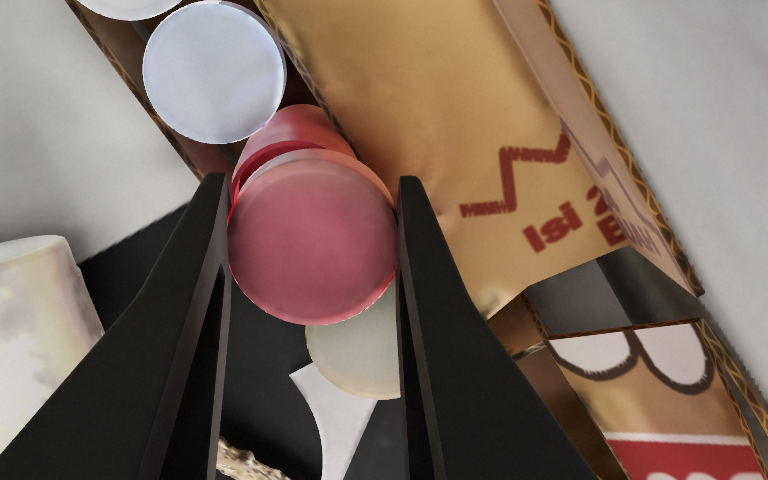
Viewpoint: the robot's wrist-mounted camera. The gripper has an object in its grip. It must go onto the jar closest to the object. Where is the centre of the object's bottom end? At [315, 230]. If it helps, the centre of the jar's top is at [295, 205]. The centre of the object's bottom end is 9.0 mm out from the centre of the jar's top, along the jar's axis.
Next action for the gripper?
Move the object 4 mm left and 2 mm closer to the camera. Then slide it straight on.
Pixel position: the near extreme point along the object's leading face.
[324, 148]
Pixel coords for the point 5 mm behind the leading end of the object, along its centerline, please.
[313, 238]
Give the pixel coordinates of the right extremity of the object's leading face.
[398, 239]
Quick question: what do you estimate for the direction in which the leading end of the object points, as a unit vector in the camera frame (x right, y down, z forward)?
[-0.03, -0.30, 0.95]
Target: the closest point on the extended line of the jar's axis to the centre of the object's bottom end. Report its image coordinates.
[292, 218]
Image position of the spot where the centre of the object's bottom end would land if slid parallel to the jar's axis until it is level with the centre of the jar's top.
[316, 216]
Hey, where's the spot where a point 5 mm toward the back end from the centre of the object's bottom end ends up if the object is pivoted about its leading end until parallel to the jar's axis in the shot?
[314, 239]
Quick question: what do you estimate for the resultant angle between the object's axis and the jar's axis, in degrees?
1.5
